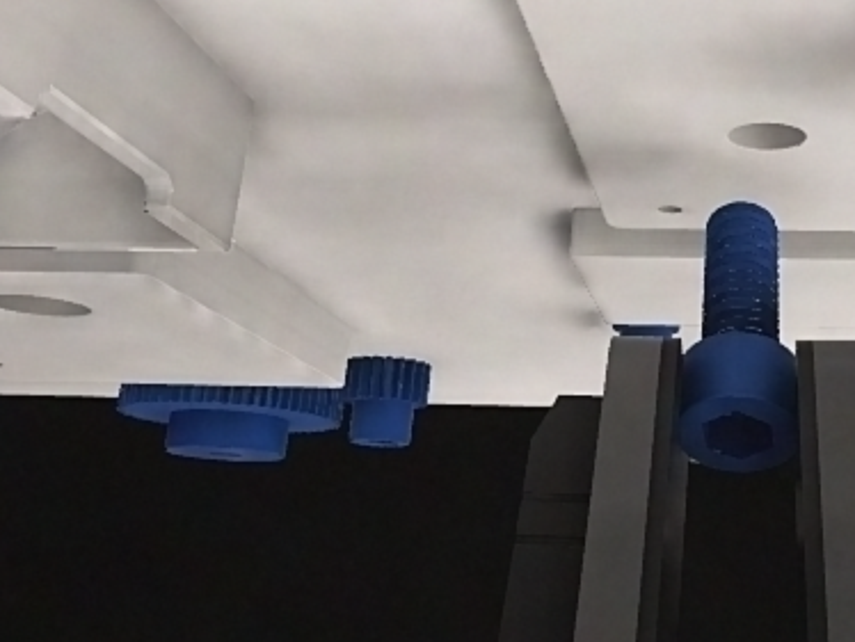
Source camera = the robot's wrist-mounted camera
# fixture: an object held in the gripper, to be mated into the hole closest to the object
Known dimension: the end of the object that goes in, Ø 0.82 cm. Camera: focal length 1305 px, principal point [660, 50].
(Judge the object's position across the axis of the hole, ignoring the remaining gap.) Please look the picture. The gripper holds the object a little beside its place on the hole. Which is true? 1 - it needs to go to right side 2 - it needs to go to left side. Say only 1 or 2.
1
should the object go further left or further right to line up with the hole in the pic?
further right
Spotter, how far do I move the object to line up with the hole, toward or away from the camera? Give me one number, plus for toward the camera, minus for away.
+1.7 mm
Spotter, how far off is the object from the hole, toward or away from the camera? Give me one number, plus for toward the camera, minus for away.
-1.7 mm
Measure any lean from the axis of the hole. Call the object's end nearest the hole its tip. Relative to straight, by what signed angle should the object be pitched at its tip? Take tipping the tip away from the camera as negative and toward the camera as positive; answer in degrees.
+27.2°
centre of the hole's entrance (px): [766, 137]
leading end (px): [742, 226]
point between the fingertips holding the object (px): [738, 449]
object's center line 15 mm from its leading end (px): [740, 329]
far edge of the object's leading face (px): [742, 251]
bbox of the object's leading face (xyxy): [706, 201, 777, 251]
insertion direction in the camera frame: [0.03, -0.91, 0.40]
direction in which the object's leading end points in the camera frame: [0.06, -0.63, 0.78]
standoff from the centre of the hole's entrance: 0.0104 m
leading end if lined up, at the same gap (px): [766, 223]
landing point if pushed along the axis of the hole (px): [742, 142]
